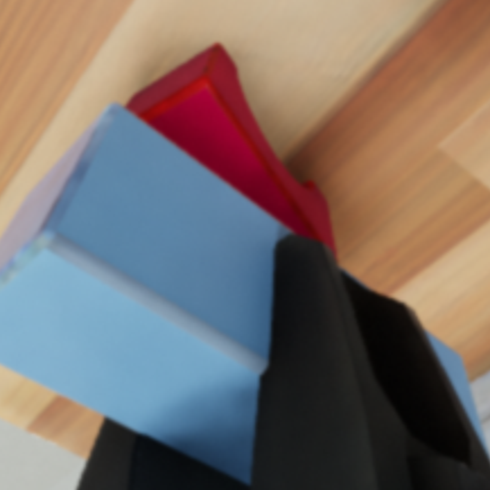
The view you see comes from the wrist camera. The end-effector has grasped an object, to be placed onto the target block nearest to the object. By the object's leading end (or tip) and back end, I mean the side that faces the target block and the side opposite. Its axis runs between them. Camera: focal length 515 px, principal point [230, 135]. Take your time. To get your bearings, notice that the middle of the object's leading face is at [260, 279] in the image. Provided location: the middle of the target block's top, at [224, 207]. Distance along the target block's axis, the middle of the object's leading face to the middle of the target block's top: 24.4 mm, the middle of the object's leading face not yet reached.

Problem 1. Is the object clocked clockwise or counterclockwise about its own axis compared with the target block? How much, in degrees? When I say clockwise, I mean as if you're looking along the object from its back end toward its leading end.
counterclockwise, 14°
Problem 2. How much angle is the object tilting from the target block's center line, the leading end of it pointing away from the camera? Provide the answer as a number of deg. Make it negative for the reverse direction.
-9
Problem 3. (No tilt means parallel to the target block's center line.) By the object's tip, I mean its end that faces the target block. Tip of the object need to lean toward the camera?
No
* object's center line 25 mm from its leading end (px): [253, 409]
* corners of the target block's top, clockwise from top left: [96, 142], [206, 74], [341, 267], [237, 312]
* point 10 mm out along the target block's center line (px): [220, 233]
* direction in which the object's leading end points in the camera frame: [0.10, -0.58, 0.81]
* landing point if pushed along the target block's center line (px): [263, 208]
